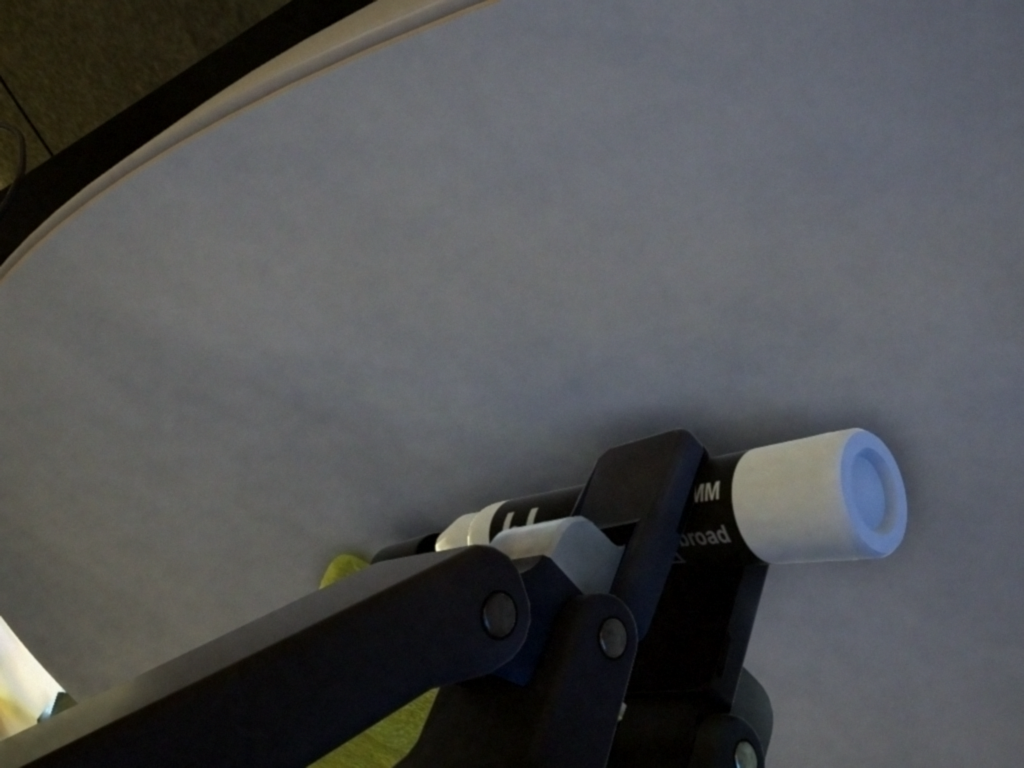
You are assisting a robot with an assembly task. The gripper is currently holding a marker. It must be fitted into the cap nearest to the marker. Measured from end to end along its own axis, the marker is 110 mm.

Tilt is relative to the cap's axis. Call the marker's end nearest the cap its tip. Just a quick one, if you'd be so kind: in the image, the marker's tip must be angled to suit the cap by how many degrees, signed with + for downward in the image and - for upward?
+8°
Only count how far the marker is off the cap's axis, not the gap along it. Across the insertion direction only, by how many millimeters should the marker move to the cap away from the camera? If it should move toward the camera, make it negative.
+2 mm
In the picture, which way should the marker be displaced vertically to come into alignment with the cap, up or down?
Down
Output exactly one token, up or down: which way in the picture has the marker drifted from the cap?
up
